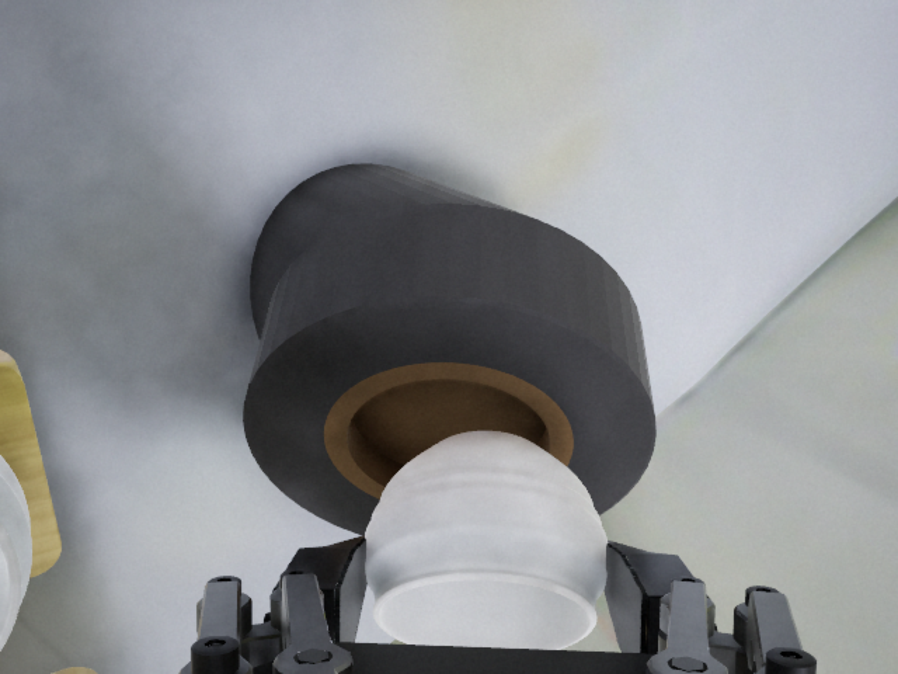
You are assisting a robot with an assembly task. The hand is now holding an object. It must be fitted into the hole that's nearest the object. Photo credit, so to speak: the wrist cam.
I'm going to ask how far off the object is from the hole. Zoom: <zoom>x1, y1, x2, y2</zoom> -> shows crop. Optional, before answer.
<zoom>250, 154, 770, 674</zoom>
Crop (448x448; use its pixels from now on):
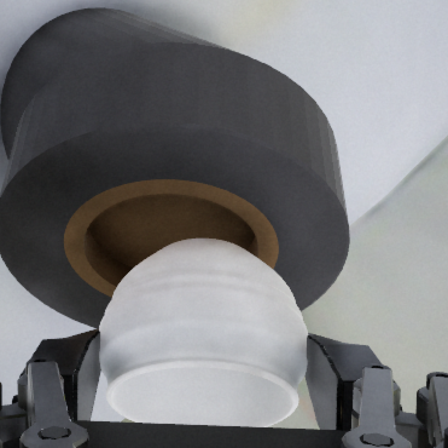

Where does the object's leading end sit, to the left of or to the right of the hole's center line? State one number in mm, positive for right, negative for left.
10.7

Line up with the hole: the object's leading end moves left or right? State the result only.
left

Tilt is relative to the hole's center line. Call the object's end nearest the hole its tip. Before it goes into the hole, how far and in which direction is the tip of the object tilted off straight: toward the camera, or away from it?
6° toward the camera

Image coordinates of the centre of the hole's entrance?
(170, 251)

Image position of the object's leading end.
(204, 263)

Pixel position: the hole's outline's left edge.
(83, 248)

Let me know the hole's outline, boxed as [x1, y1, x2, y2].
[83, 193, 258, 300]

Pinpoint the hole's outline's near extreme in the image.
(171, 193)

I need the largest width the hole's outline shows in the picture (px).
175

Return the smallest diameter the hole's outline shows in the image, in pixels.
106

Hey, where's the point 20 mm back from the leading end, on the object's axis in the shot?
(203, 321)

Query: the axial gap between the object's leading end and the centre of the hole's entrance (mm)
4.6

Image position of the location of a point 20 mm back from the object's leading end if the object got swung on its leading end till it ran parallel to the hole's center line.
(203, 318)

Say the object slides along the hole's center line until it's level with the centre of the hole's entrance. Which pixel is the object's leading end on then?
(204, 251)
